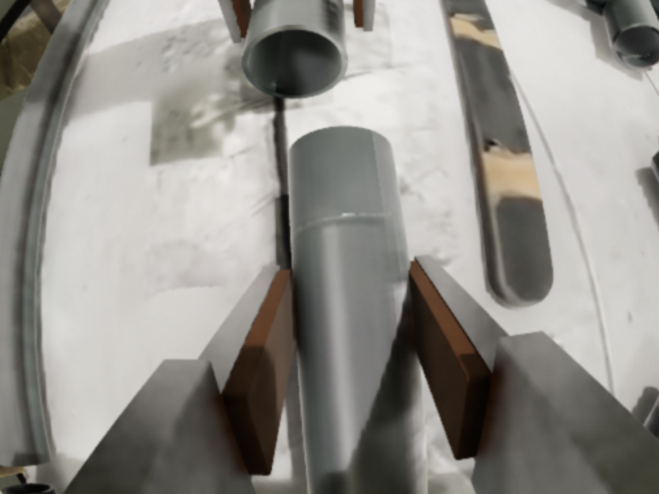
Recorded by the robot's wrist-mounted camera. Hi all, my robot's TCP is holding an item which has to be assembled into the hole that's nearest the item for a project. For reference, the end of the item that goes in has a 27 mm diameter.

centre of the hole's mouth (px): (294, 64)
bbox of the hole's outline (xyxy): [247, 28, 342, 94]
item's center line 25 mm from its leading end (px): (346, 249)
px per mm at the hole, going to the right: 3.2
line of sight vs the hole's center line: 44°
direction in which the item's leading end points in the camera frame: [-0.07, -0.97, 0.25]
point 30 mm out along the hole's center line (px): (291, 142)
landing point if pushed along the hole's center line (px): (335, 61)
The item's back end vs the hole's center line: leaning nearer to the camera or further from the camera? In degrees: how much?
1° further
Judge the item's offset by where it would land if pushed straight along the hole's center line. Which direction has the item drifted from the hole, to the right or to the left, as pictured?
It has drifted to the right.
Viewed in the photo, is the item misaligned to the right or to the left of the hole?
Right
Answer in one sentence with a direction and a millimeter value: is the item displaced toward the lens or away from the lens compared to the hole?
It is displaced 1.2 mm toward the lens.
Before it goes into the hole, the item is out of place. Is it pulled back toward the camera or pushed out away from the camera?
Pulled back
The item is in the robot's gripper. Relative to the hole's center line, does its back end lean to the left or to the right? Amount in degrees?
1° right
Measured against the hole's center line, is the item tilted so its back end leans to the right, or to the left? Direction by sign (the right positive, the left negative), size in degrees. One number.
1
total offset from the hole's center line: 12.6 mm
